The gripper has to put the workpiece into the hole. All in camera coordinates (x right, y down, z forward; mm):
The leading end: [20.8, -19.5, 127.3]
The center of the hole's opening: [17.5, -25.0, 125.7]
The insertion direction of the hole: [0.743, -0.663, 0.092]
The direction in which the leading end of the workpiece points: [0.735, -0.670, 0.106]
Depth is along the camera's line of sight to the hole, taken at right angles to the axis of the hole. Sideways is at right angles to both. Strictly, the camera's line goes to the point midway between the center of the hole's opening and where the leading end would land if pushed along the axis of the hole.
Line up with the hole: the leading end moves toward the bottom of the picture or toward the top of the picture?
Up
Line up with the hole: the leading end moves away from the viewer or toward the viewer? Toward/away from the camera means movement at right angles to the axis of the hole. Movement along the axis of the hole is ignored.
Toward
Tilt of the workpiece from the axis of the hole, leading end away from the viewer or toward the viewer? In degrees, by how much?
1° away
